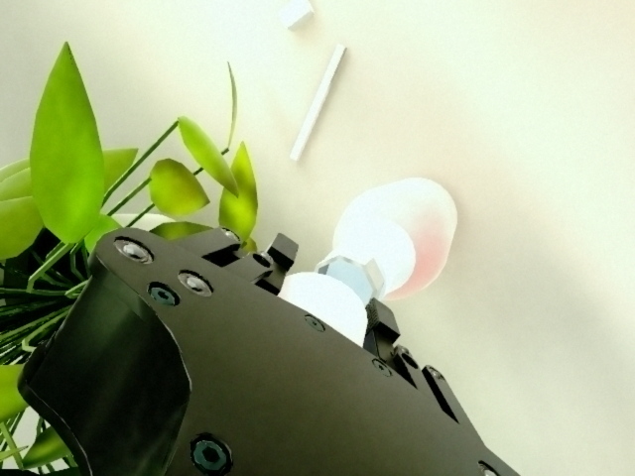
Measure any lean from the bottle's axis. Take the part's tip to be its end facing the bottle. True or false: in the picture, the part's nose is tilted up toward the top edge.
True

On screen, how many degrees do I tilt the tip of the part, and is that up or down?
20°, down

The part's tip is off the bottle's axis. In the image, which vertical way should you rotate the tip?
Down

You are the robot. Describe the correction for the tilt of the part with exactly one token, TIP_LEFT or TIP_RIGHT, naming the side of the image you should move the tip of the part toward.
TIP_RIGHT

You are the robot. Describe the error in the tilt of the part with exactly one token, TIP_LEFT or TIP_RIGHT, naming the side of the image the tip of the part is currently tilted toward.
TIP_LEFT

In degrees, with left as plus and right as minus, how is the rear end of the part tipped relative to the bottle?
-5°
